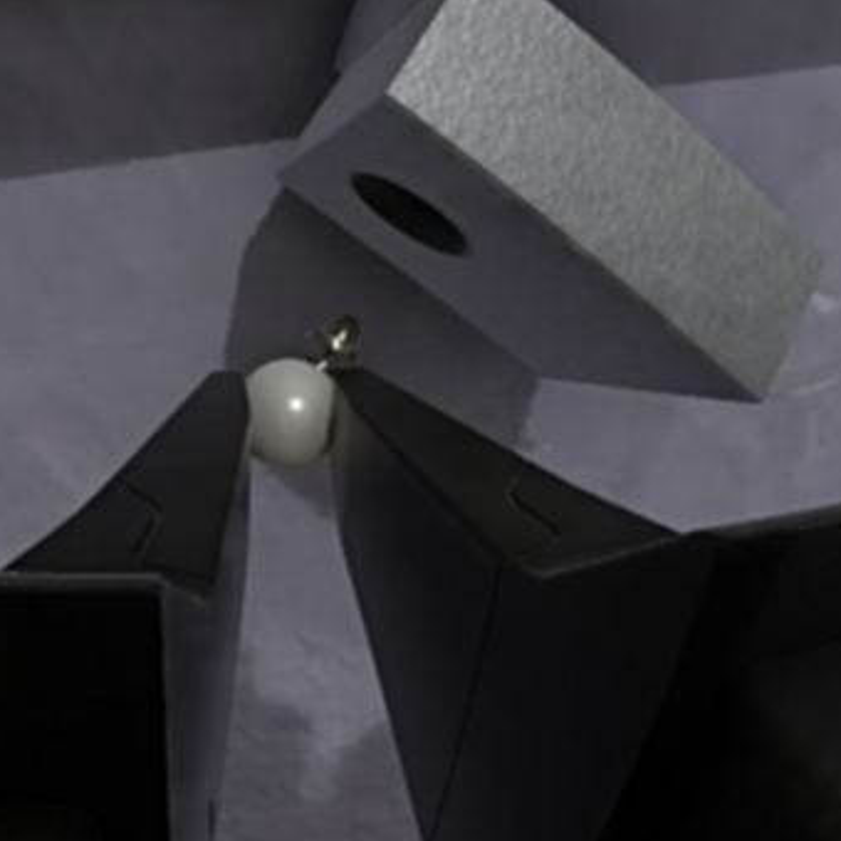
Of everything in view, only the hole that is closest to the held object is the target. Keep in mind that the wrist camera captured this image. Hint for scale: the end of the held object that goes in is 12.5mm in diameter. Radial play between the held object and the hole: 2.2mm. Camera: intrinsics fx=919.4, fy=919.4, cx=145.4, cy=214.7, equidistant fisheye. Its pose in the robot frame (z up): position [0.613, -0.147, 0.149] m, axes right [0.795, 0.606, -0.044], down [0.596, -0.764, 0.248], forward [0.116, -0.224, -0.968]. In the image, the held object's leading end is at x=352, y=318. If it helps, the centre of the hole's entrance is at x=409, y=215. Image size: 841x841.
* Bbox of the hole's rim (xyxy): [351, 173, 468, 255]
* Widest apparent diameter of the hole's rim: 137 px
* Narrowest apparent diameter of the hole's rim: 39 px
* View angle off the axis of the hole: 74°
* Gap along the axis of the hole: 0.014 m
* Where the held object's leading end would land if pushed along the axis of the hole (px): x=414, y=222
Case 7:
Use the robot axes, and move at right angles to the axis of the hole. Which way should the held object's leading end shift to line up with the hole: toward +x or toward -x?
-x
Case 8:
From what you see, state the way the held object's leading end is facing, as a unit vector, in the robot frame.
[0.02, 0.90, -0.43]
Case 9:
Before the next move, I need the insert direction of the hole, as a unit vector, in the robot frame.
[-0.01, 0.94, -0.34]
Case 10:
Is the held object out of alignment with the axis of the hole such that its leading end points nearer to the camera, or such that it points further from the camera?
Further
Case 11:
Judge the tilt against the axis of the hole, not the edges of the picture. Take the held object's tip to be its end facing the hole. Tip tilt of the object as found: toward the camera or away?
As found, the tip is tilted 6° away from the camera.
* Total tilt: 6°
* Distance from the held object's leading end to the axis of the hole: 0.002 m
